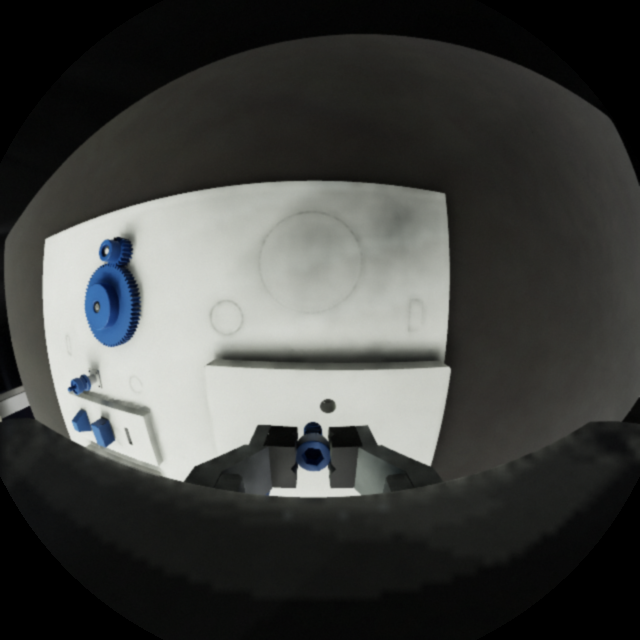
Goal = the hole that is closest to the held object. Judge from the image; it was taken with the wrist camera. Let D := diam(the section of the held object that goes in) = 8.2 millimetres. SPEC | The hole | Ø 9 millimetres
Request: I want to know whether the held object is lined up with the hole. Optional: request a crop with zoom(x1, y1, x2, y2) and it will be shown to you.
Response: zoom(250, 360, 390, 500)
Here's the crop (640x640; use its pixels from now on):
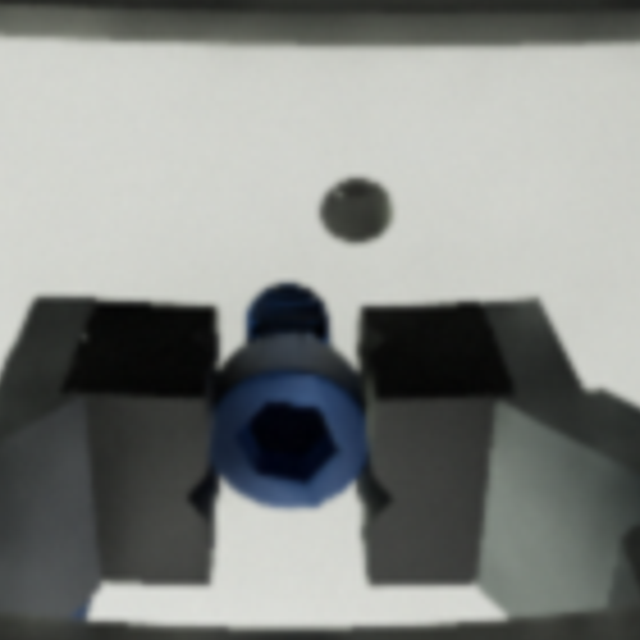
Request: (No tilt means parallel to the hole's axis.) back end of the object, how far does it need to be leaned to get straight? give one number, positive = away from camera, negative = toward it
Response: +12°
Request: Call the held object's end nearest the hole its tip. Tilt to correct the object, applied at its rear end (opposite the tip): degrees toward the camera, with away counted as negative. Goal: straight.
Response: -12°
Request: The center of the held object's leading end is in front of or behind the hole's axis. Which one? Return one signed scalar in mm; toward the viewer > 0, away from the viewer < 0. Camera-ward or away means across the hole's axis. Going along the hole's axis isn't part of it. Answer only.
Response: 3.6
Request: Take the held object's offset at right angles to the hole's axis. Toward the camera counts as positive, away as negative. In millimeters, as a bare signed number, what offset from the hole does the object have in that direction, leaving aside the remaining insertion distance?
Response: 3.6
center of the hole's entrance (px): (357, 211)
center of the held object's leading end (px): (287, 319)
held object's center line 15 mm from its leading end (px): (286, 377)
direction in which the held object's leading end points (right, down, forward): [-0.02, 0.09, 1.00]
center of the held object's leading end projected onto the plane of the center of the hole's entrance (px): (294, 186)
